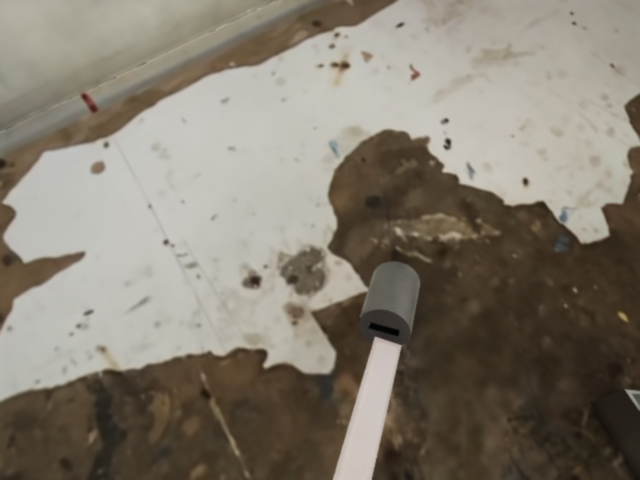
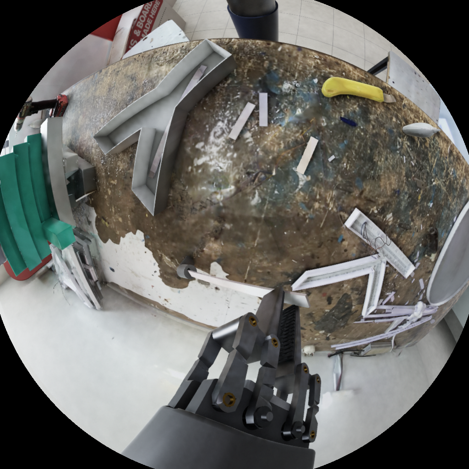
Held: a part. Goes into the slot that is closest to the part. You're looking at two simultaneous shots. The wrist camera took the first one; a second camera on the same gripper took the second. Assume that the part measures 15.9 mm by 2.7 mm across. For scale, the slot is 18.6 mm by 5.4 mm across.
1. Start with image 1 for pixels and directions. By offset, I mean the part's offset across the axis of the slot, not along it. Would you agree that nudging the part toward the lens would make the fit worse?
Yes

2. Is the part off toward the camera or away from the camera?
toward the camera

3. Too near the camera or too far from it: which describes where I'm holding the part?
Too near the camera.

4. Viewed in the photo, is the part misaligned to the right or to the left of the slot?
Right

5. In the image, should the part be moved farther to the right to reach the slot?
No

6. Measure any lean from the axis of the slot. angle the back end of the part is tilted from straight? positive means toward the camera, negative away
+3.7°

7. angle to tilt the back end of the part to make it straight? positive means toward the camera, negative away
-3.7°
